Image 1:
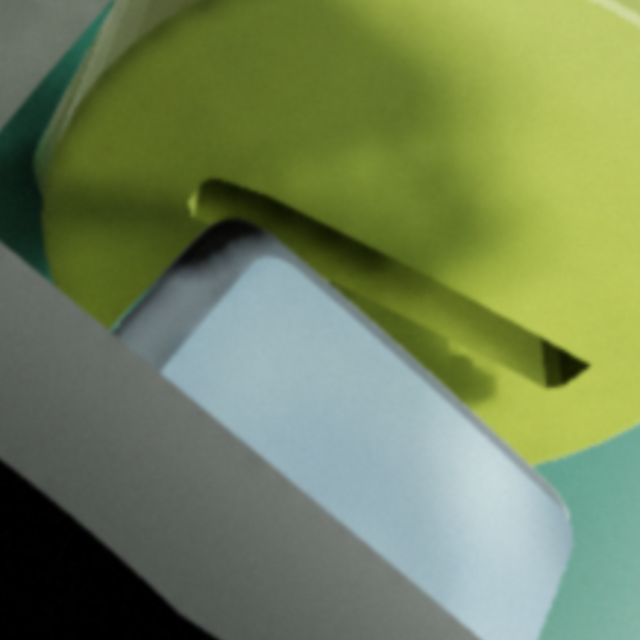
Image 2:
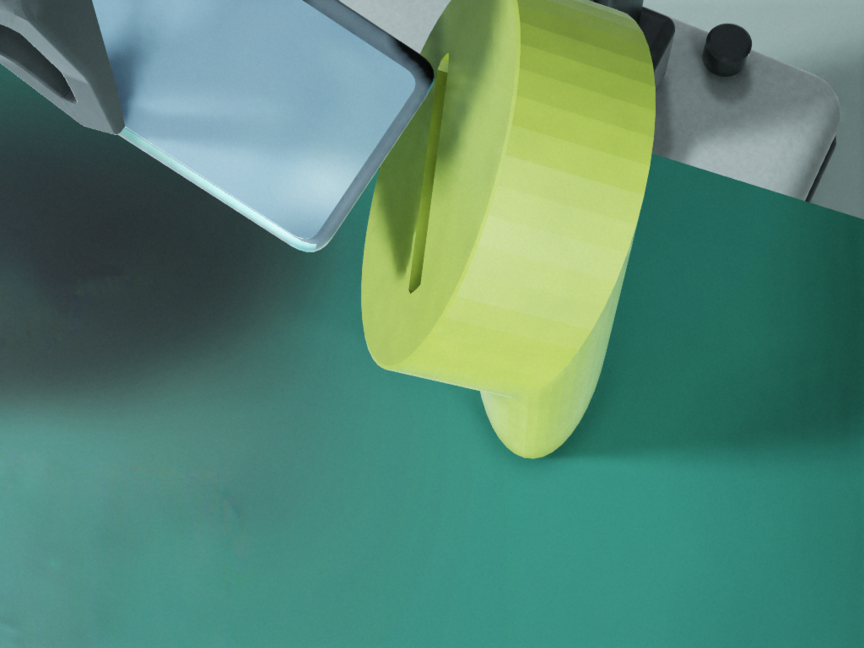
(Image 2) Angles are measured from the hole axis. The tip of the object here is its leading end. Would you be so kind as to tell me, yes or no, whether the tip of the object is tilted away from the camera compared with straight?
No
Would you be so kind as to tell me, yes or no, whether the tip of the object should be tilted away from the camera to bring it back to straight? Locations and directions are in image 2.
Yes
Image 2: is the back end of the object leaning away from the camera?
yes
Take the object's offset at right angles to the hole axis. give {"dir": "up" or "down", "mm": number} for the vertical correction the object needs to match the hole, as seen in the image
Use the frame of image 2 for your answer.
{"dir": "up", "mm": 2}
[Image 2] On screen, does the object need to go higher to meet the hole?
Yes
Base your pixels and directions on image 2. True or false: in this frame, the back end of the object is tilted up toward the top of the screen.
True
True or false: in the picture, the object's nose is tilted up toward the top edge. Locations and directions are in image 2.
False
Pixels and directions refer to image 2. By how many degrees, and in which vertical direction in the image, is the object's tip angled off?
17° down
